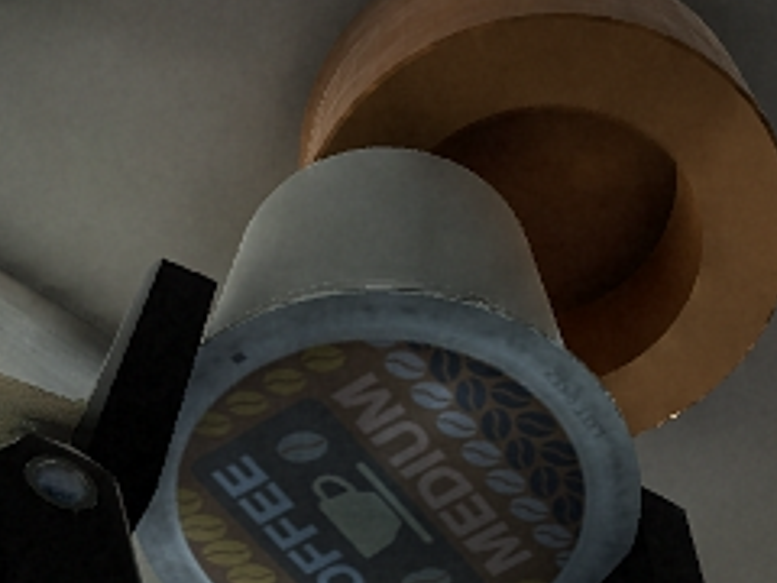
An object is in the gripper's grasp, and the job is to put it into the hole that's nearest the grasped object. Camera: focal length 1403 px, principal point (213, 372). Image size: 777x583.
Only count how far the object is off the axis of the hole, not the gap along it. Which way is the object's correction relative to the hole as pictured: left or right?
Right
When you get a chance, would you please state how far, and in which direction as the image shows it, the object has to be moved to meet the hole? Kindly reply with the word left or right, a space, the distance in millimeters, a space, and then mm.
right 19.7 mm
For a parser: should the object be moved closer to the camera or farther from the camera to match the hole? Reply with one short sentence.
It should be moved farther from the camera.
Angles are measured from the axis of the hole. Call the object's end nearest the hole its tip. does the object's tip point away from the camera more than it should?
no
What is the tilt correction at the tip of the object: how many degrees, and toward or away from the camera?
4° away from the camera
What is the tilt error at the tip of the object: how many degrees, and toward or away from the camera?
4° toward the camera
